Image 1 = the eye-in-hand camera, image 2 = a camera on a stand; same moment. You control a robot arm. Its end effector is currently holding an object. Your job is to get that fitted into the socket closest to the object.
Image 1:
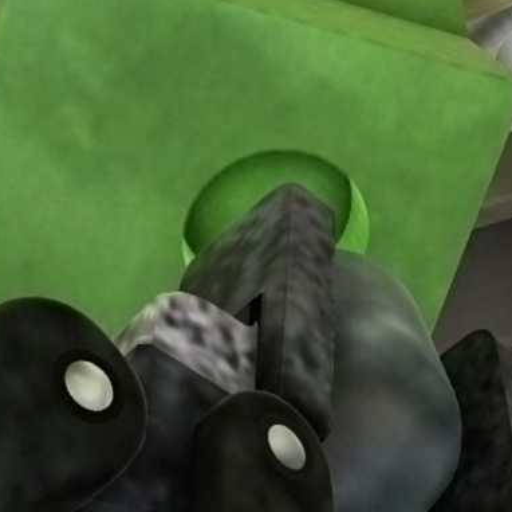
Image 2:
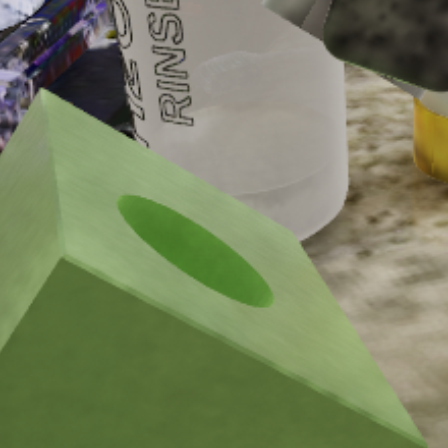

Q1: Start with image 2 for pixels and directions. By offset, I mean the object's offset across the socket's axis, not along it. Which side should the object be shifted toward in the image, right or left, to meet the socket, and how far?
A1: Left, 1.2 mm

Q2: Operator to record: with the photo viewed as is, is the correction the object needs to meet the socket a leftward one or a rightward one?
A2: Leftward

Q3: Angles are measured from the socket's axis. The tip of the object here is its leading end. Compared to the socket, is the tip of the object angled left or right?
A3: Right.

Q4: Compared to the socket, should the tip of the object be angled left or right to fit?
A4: Left.

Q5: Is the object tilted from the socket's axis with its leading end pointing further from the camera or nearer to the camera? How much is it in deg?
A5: Nearer, 2 degrees

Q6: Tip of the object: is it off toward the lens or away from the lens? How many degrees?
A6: Toward the lens, 2°

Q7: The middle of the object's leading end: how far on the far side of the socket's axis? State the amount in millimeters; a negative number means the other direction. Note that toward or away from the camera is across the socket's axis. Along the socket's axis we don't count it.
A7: 2.8

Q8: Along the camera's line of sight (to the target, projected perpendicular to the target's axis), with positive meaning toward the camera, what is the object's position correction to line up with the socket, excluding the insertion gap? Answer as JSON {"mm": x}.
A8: {"mm": 2.8}

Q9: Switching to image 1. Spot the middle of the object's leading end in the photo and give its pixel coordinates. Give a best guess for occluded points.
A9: (311, 350)

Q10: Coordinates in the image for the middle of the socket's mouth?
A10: (277, 237)

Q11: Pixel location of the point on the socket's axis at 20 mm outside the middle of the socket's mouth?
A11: (296, 292)

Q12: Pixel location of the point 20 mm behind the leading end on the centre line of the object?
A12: (331, 446)

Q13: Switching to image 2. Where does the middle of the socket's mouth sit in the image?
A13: (196, 249)

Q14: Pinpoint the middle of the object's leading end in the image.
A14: (340, 52)

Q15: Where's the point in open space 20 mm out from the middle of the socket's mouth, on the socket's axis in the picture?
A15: (261, 154)

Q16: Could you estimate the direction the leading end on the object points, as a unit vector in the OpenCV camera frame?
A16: [-0.50, 0.83, 0.24]

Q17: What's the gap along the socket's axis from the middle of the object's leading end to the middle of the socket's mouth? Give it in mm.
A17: 41.0 mm

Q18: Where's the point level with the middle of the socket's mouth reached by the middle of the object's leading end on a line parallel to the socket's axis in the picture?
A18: (204, 250)

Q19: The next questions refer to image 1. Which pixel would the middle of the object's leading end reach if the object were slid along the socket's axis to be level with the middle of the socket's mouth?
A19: (269, 223)
